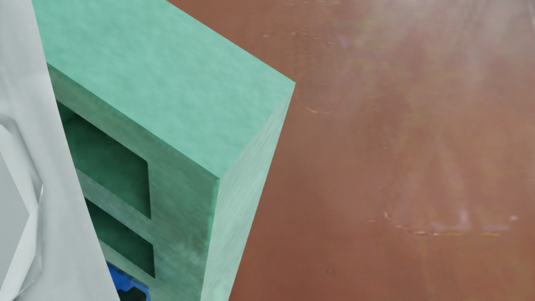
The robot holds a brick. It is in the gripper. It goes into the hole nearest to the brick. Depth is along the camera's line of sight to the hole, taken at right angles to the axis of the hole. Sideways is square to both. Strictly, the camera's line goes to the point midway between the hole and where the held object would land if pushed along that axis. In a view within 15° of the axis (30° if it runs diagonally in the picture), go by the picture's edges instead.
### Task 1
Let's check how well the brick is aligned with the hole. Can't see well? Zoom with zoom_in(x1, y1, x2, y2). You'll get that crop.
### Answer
zoom_in(0, 51, 250, 301)
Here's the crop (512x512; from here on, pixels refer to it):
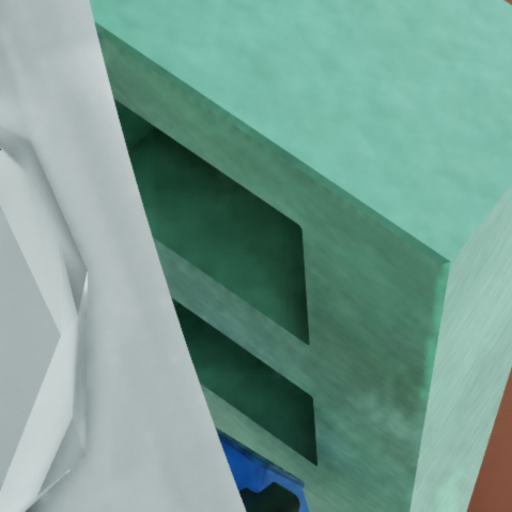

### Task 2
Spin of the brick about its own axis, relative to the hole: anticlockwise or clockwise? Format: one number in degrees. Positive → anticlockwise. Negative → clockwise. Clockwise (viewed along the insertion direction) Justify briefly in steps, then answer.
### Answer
Across its leading end, its midline runs from (146, 386) to (291, 475)
Matched to the hole, that would run from (143, 385) to (294, 477)
So it's rolled about 6° anticlockwise
Final answer: 6

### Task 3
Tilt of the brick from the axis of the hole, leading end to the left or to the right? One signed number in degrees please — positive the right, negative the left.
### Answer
-7

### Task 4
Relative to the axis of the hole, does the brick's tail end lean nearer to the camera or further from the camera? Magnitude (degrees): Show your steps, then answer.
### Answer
If it were straight, the brick would be seen about 80° from end-on
It's seen about 91° from end-on
Its tail end leans 91 - 80 = 11° further from the camera, so its leading end points nearer to the camera
Final answer: Further, 11°

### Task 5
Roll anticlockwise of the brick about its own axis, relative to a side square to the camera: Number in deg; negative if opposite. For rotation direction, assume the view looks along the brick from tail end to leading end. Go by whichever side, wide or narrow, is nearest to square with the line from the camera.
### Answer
20

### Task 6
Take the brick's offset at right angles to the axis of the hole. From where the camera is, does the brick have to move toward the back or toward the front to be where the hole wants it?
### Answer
back
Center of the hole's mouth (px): (221, 368)
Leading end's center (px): (218, 430)
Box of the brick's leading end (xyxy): [113, 368, 314, 487]
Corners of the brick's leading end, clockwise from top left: (113, 368), (176, 403), (314, 487), (266, 462)
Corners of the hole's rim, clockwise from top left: (113, 256), (313, 397), (317, 467), (144, 343)
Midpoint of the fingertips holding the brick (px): (160, 489)
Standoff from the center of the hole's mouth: 8.5 mm
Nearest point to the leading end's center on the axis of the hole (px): (186, 410)
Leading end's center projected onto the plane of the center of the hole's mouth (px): (253, 387)
